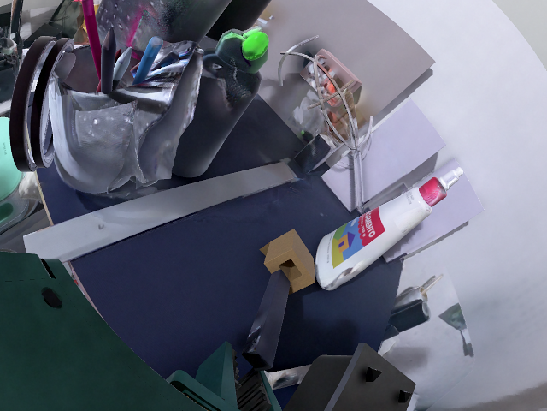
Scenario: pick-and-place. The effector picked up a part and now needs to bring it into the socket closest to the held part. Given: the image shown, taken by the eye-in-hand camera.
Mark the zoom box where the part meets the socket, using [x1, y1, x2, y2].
[230, 240, 330, 340]
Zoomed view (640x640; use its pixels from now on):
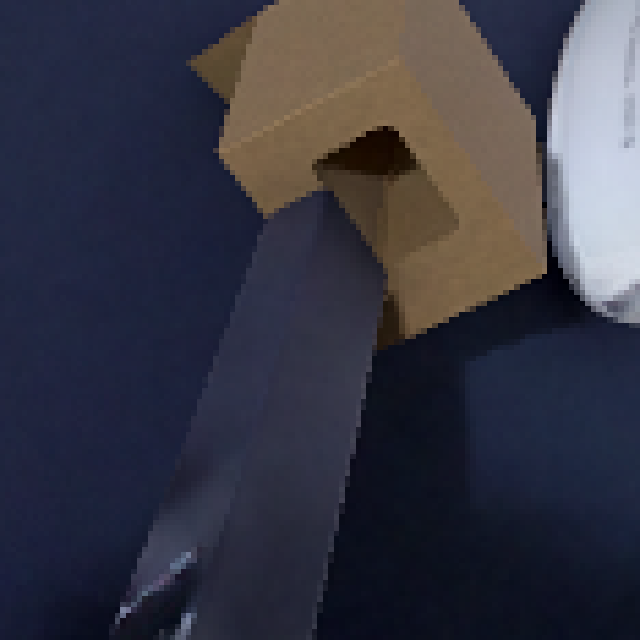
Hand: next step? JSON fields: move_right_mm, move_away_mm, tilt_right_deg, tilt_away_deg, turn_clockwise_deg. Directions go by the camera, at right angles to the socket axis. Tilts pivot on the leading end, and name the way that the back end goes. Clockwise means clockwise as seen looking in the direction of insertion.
{"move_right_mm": 6.6, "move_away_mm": -7.5, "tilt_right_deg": 3, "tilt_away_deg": 3, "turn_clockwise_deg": 0}
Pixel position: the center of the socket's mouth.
[386, 196]
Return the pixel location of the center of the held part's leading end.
[329, 244]
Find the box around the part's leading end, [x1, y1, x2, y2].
[264, 181, 393, 304]
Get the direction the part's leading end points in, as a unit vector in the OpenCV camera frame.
[0.17, -0.22, 0.96]
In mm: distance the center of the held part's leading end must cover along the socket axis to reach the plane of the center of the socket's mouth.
1.7 mm
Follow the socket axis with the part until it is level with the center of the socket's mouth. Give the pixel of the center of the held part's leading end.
[330, 237]
